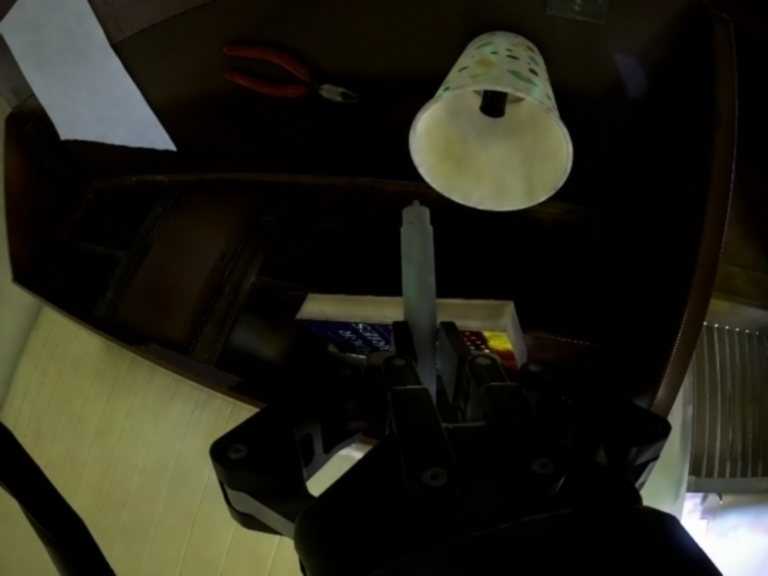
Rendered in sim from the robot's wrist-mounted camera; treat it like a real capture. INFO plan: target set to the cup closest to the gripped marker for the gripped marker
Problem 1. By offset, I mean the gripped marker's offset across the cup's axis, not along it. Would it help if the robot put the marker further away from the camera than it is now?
No

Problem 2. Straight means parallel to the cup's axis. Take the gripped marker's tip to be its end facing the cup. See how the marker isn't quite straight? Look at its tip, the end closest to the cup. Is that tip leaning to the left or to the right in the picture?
Left

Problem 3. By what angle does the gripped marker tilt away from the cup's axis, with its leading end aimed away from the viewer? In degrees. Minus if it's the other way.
-11

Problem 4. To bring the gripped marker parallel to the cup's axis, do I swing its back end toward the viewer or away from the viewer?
toward
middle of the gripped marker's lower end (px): (415,200)
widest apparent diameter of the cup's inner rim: 155 px
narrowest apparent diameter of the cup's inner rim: 115 px
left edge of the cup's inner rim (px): (414,137)
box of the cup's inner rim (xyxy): [414, 89, 567, 207]
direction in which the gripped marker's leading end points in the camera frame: [0.00, -0.96, 0.27]
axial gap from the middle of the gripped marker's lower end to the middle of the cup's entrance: 30.8 mm
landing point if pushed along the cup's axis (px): (427,162)
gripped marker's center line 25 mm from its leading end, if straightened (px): (403,238)
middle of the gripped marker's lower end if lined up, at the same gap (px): (483,196)
